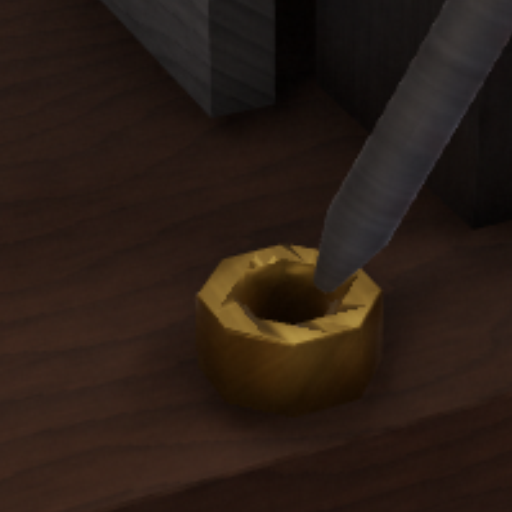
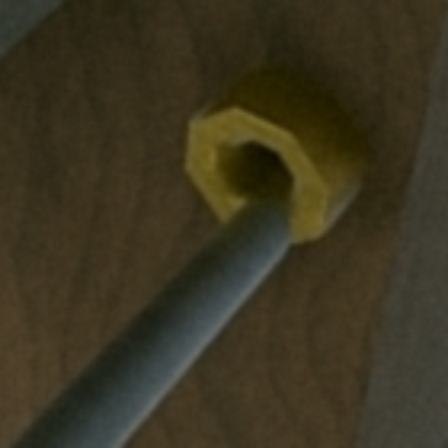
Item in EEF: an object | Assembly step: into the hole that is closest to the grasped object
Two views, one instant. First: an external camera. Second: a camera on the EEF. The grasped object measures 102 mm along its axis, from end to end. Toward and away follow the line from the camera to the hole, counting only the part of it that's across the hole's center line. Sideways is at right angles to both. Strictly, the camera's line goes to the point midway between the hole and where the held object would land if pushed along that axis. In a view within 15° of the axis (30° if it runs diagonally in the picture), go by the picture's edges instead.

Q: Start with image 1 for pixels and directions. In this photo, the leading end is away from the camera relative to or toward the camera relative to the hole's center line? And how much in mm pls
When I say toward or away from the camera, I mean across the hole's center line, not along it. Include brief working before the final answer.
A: Image 1: leading end at [322, 287], hole at [289, 291]
Image 2: leading end at [280, 209], hole at [254, 179]
Let g be the gap along the axis, d the offset away from image 1's camera, and s the offset to the right in image 1
s ≈ 3.0 mm
In image 1 it looks 0.4 mm out along the axis: 0.83 g + 0.55 d - 0.01 s = 0.4
In image 2 it looks 3.8 mm across the axis (right is positive): -1.0 d + 0.03 s = 3.8
Solving: g = 3.0 mm, d = -3.7 mm
Answer: Toward, 3.7 mm
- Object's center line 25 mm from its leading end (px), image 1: [455, 58]
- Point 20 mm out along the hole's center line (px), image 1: [288, 100]
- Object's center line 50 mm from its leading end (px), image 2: [98, 409]
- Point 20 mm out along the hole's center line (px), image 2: [143, 301]
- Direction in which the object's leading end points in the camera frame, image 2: [0.37, -0.28, 0.89]
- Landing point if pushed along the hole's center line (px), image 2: [295, 191]
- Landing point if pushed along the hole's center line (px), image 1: [322, 314]
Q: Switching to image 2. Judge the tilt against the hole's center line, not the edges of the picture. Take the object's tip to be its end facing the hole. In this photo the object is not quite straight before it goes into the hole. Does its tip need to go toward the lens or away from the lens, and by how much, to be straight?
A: Toward the lens, 26°
